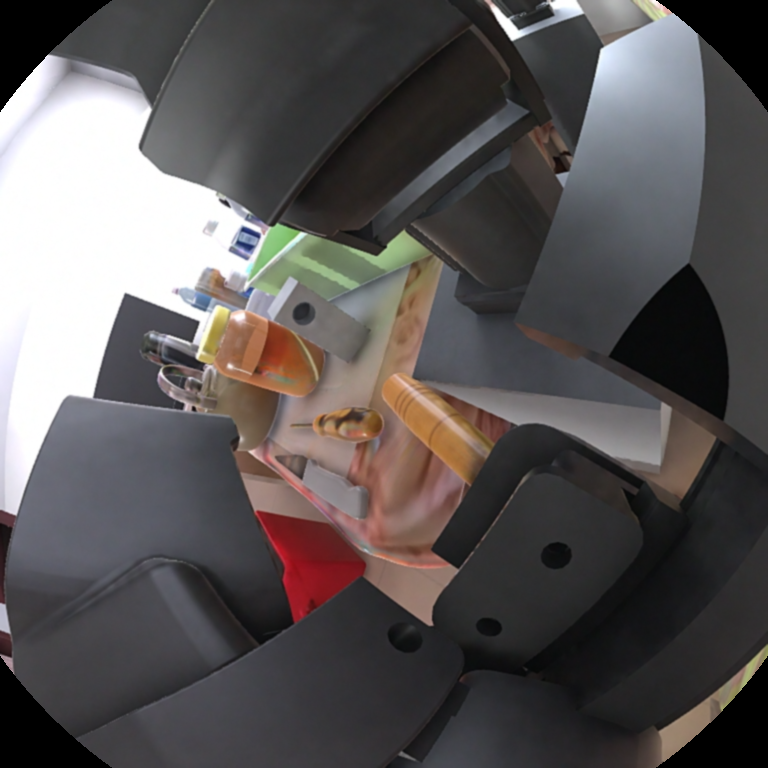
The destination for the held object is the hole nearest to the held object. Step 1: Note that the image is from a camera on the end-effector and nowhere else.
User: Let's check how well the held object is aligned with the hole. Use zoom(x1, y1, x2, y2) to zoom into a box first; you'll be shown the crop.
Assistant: zoom(240, 230, 530, 520)
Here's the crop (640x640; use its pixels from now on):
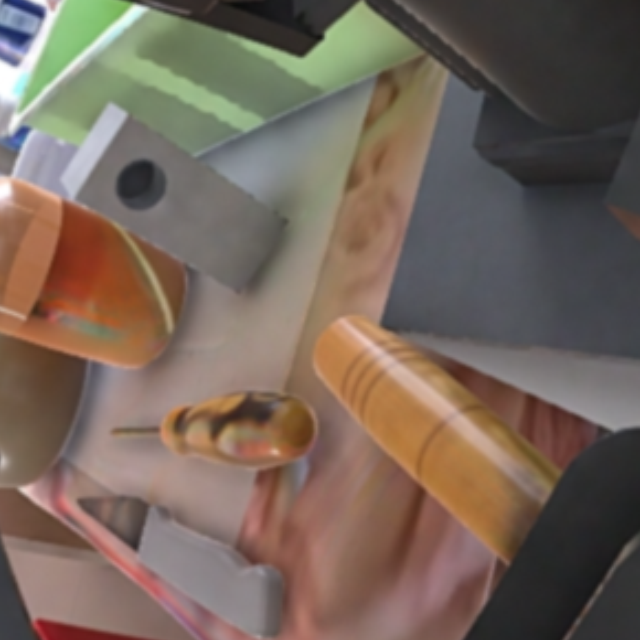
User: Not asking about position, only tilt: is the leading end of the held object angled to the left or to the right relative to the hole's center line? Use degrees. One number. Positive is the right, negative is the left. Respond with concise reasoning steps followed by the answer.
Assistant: Leading end at [346, 350]
50 mm back along its center line: [455, 446]
If it were straight, that would be at [458, 448]
The difference has a component of 4.1 px to the left
At about 3.77 px/mm, that's 4.1 / 3.77 = 1.1 mm
Its rear end leans asin(1.1 / 50) = 1° that way, so its leading end points to the right
Answer: +1
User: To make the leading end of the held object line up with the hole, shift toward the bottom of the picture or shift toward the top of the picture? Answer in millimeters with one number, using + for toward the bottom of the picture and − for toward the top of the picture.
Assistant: -6.5
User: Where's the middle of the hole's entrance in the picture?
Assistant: [141, 185]
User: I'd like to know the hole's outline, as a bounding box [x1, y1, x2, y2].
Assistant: [115, 159, 166, 210]
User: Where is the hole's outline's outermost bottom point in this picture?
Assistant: [143, 210]
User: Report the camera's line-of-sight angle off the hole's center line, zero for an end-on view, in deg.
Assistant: 21 degrees
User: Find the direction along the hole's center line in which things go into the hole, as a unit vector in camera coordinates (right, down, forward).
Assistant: [-0.47, -0.43, 0.77]
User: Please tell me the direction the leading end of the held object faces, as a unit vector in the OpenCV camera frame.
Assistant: [-0.45, -0.42, 0.79]
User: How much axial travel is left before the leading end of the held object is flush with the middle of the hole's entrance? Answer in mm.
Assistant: Unclear at this size: probably 152 to 185 mm. A closer look would help.
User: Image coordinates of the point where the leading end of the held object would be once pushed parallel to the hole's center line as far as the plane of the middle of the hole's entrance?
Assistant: [168, 194]
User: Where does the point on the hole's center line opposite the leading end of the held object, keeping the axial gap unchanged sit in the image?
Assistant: [305, 340]
